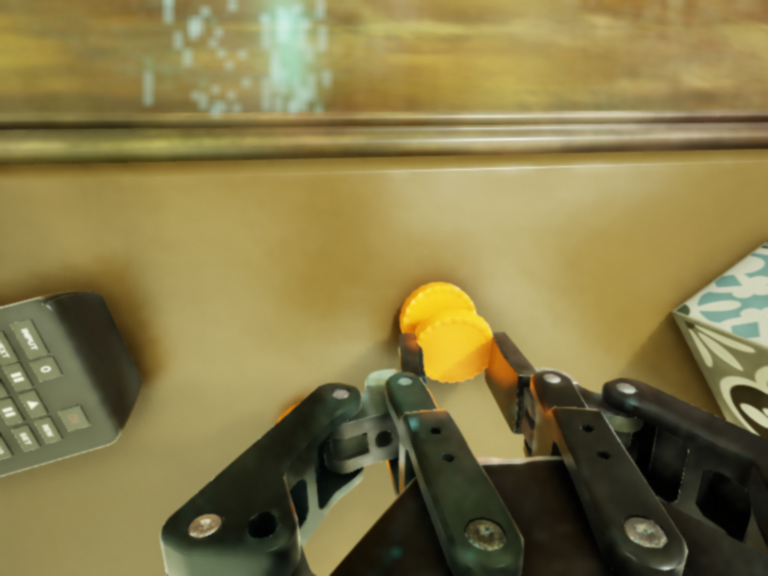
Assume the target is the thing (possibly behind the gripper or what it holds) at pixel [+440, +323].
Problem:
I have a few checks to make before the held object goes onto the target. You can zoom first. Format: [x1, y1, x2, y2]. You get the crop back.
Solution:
[390, 280, 540, 430]
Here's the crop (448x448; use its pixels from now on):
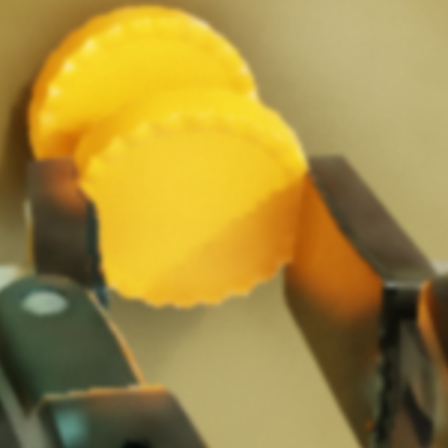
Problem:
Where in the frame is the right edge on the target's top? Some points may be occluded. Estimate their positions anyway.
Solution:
(261, 122)
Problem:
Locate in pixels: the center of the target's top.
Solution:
(150, 129)
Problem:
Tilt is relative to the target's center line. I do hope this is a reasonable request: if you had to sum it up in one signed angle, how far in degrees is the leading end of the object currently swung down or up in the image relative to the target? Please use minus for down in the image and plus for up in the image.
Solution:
+15°
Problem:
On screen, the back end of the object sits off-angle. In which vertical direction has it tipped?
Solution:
Down
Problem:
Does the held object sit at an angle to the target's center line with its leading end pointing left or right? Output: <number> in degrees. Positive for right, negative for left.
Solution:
9
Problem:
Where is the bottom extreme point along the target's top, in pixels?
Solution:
(146, 235)
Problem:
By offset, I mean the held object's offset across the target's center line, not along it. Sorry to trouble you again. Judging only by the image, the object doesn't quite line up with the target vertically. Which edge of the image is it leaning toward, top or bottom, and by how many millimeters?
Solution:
Bottom, 4.8 mm
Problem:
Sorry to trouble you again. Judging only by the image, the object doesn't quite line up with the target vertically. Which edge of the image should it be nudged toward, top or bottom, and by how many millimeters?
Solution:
Top, 4.8 mm
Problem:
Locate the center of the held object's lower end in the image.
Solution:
(183, 184)
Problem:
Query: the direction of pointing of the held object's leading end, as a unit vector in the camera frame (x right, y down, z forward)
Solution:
[-0.01, -0.51, 0.86]
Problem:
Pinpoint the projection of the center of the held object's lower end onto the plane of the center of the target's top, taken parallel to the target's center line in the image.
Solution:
(164, 160)
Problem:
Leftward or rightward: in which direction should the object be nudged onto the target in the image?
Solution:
Leftward
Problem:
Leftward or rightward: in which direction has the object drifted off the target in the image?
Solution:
Rightward
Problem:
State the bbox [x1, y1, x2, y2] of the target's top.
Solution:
[40, 17, 261, 234]
